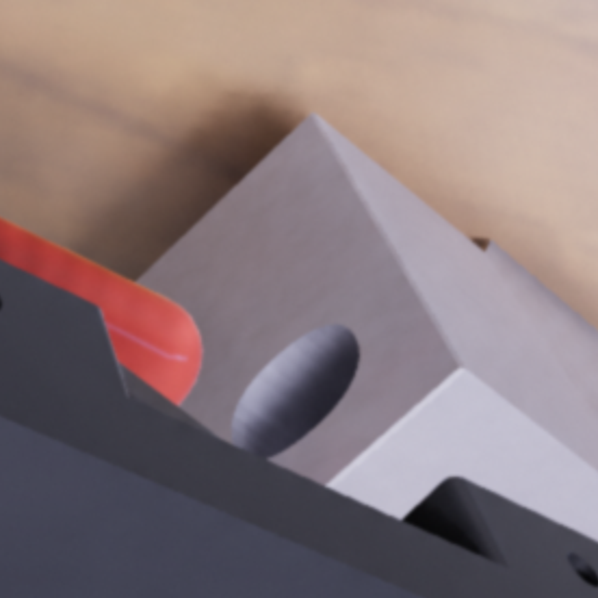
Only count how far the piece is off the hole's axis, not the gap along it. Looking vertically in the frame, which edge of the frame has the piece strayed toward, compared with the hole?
The bottom edge

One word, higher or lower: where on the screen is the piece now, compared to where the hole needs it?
lower

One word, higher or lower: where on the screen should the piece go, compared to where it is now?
higher

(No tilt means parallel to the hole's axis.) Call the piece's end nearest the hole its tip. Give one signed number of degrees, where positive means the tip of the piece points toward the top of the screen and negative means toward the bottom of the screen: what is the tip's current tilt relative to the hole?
8

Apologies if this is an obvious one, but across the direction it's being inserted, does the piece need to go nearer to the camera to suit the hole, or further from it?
nearer

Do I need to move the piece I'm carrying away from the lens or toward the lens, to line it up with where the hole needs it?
I need to move it toward the lens.

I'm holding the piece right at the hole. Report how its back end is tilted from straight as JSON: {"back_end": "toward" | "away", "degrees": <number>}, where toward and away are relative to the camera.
{"back_end": "toward", "degrees": 4}
